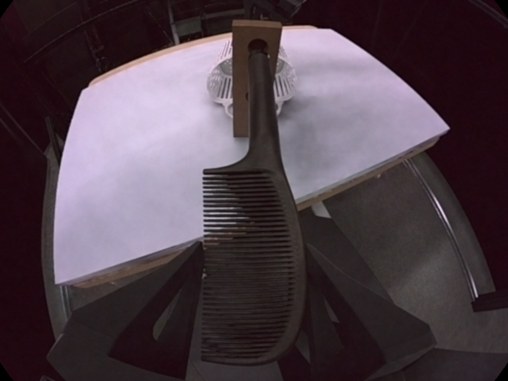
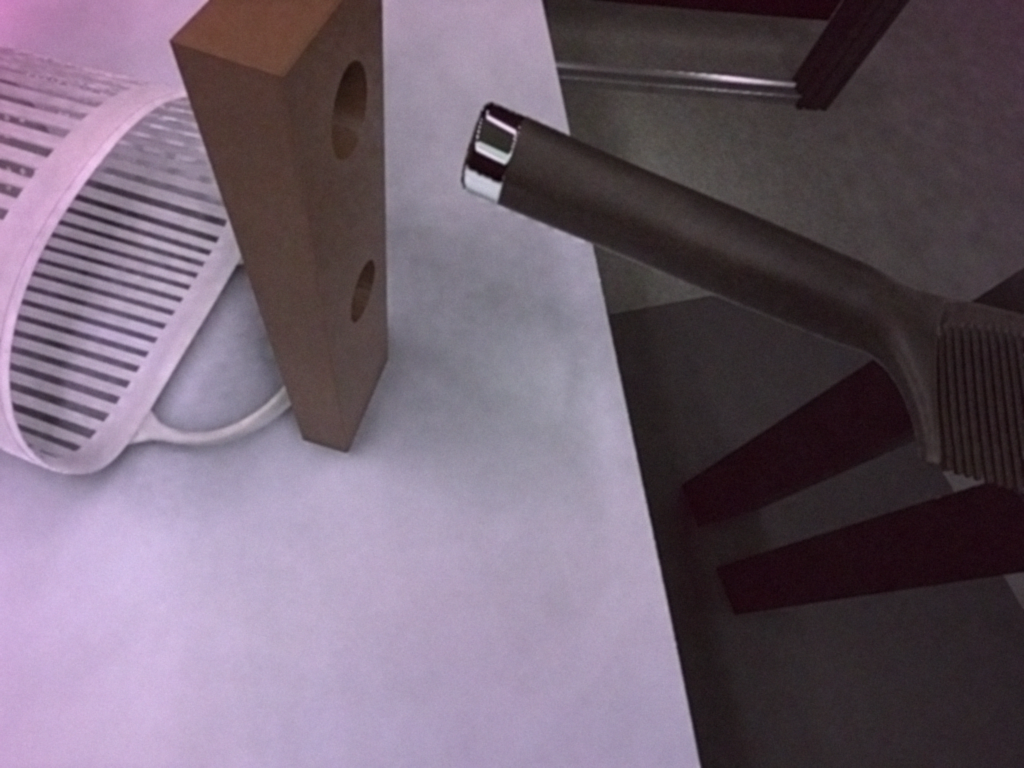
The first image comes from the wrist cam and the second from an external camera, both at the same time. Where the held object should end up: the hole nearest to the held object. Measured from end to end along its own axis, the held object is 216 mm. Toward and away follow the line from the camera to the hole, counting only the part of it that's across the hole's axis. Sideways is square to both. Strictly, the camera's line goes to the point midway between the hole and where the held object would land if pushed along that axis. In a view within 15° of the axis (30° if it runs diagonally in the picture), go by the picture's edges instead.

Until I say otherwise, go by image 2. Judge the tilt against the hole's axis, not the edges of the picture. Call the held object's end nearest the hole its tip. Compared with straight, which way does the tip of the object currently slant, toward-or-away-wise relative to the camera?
Toward the camera
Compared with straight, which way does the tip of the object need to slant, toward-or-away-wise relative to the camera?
Away from the camera
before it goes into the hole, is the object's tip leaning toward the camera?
yes
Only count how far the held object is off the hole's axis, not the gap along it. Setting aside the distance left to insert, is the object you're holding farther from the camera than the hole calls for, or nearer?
Nearer
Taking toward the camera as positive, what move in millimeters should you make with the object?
-2 mm
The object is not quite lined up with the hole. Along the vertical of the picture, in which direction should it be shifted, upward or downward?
Downward
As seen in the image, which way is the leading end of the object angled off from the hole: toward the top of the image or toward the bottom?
top
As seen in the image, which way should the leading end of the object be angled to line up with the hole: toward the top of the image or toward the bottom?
bottom
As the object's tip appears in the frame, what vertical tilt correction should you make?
Tip tilted down
